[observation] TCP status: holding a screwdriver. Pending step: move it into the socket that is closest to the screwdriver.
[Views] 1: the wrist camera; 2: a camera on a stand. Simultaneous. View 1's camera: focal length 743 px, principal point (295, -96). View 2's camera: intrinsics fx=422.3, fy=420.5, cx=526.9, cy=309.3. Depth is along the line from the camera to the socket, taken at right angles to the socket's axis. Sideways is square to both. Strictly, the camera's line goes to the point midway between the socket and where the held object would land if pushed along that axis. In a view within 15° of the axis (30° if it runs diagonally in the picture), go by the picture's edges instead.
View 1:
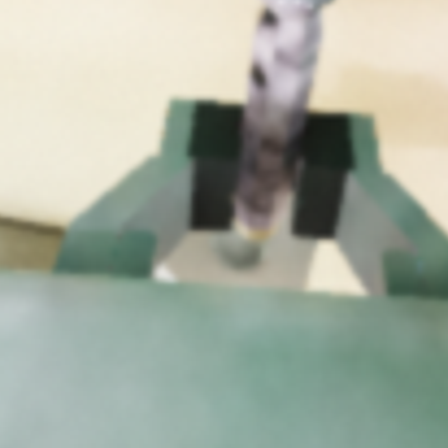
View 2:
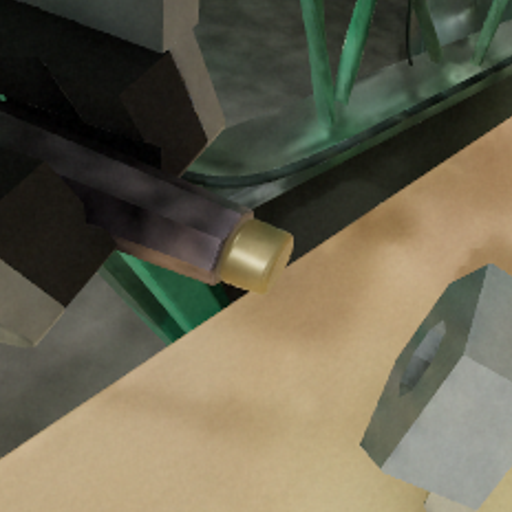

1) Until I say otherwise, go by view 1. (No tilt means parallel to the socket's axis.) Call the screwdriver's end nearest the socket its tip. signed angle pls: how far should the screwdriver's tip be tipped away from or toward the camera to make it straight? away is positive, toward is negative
+3°
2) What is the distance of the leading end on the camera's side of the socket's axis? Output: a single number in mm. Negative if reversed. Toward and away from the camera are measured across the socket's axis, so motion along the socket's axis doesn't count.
6.5
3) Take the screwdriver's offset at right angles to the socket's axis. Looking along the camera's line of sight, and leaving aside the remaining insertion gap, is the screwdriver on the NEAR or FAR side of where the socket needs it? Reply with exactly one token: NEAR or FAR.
NEAR
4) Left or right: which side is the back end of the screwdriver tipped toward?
Left
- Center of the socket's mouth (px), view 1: (240, 238)
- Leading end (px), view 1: (256, 220)
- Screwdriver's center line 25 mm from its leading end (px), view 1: (267, 153)
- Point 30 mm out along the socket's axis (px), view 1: (264, 183)
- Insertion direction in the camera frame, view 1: [-0.22, 0.70, 0.67]
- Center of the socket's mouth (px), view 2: (421, 357)
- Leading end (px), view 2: (280, 266)
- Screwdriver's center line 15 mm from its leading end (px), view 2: (162, 218)
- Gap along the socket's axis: 26.4 mm
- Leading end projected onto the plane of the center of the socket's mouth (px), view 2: (435, 351)
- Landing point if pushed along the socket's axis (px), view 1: (236, 266)
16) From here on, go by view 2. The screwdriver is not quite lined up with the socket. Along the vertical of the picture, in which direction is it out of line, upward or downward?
Upward
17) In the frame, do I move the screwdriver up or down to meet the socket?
down
